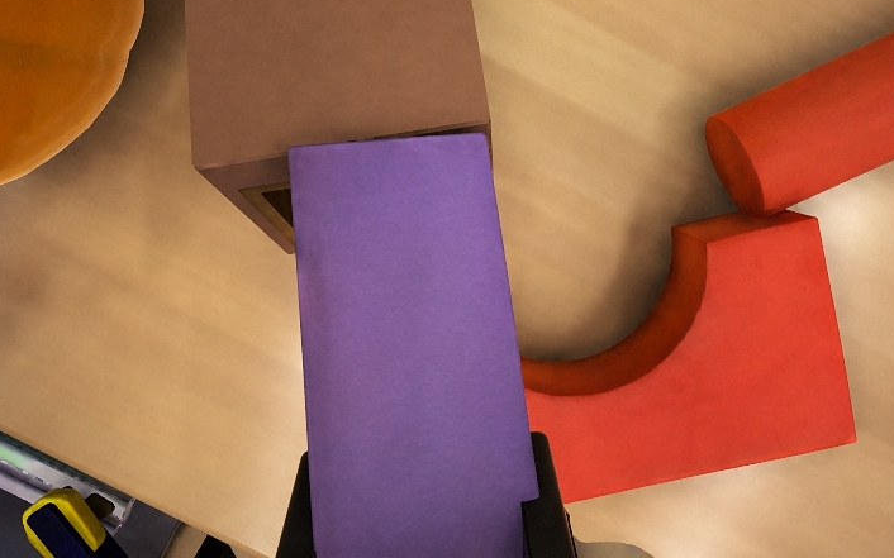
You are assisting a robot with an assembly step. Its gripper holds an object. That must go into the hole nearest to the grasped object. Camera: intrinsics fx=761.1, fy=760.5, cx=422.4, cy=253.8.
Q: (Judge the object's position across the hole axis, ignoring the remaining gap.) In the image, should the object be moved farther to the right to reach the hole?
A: No
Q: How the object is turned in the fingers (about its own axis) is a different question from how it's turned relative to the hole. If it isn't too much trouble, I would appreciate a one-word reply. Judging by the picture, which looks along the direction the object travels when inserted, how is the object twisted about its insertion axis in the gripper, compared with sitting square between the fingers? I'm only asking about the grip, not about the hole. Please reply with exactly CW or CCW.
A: CW
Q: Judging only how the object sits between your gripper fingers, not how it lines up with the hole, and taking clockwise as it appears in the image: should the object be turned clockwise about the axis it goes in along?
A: No
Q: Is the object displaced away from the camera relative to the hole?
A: No
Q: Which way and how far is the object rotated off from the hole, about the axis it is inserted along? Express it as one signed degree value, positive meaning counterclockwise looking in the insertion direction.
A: -11°
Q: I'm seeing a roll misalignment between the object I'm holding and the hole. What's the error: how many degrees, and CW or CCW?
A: 11° CW
